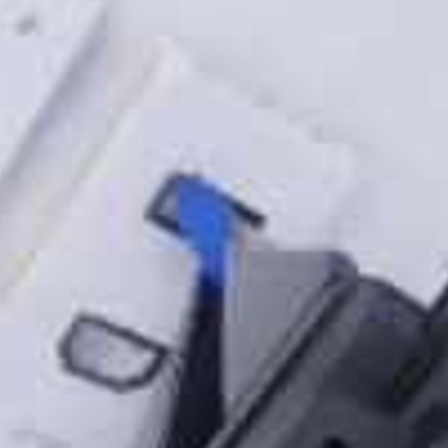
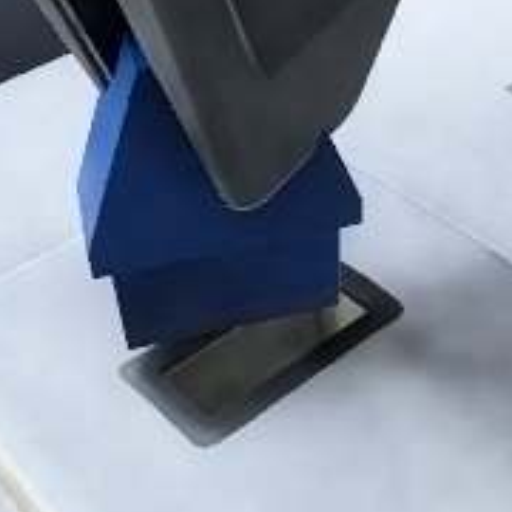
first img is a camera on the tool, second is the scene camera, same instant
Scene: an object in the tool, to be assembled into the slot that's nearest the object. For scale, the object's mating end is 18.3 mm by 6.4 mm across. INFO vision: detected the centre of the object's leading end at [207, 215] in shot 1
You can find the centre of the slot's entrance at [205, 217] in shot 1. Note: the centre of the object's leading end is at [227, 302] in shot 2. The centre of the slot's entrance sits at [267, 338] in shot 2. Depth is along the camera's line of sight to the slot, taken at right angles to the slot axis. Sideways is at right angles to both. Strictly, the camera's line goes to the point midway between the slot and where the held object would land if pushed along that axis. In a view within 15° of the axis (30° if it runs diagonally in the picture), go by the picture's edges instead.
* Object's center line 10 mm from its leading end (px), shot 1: [219, 238]
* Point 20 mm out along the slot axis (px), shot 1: [232, 267]
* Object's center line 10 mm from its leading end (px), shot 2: [216, 210]
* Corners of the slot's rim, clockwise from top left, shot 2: [154, 369], [318, 269], [373, 309], [207, 419]
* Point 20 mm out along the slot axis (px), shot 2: [257, 152]
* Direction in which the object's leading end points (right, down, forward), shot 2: [0.10, 0.73, 0.67]
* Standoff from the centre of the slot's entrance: 4.7 mm
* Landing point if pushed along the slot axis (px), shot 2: [230, 340]
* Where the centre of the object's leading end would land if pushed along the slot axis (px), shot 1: [201, 204]
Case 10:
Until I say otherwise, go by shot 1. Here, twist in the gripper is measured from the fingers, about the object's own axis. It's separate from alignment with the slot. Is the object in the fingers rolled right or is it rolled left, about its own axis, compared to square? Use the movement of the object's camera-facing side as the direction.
Right
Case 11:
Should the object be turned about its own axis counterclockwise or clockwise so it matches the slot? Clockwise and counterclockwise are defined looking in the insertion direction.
Counterclockwise
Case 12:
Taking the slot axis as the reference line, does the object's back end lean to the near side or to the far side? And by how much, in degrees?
1.1° to the near side
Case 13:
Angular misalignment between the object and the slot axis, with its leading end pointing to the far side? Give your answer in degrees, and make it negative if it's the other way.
+1.1
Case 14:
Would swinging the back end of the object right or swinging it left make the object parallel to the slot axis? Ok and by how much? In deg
0.2° right
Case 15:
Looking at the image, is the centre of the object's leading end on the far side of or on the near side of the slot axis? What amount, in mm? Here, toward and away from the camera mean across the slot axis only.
3.2 mm to the near side
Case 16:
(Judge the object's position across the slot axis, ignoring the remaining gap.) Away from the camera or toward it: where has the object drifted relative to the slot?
Toward it
